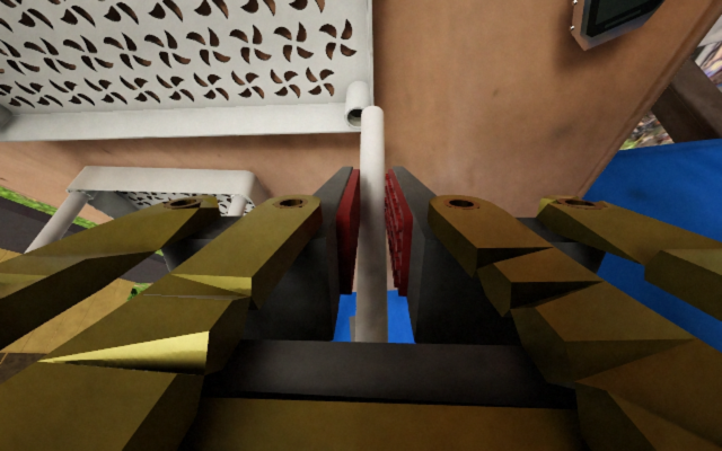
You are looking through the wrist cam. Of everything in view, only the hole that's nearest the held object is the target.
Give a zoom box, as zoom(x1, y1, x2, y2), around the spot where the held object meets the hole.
zoom(310, 40, 440, 170)
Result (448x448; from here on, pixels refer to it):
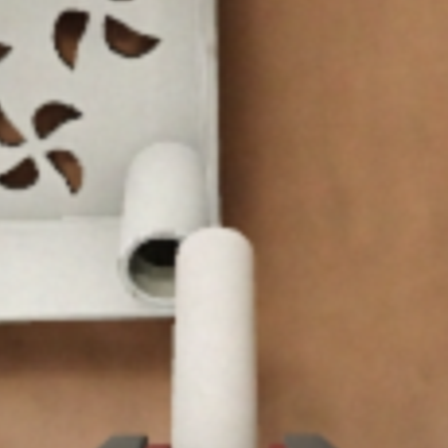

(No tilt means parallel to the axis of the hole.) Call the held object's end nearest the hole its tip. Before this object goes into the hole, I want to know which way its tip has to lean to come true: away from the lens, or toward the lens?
Away from the lens

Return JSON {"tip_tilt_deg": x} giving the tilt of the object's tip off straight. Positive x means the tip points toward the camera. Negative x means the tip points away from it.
{"tip_tilt_deg": 6}

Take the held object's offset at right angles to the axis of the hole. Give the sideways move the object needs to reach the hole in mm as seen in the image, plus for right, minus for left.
-8.3 mm

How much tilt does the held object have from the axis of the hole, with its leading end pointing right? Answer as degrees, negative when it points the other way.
-1

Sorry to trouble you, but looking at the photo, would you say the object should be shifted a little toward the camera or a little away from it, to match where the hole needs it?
away
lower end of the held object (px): (215, 257)
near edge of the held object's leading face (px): (217, 225)
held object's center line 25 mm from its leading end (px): (214, 383)
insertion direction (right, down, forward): [0.03, -0.88, 0.48]
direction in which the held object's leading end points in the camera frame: [0.02, -0.92, 0.39]
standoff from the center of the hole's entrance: 8.5 mm
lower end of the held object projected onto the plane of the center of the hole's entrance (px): (215, 223)
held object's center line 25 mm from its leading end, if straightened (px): (213, 371)
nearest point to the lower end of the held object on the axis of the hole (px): (162, 305)
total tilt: 6 degrees
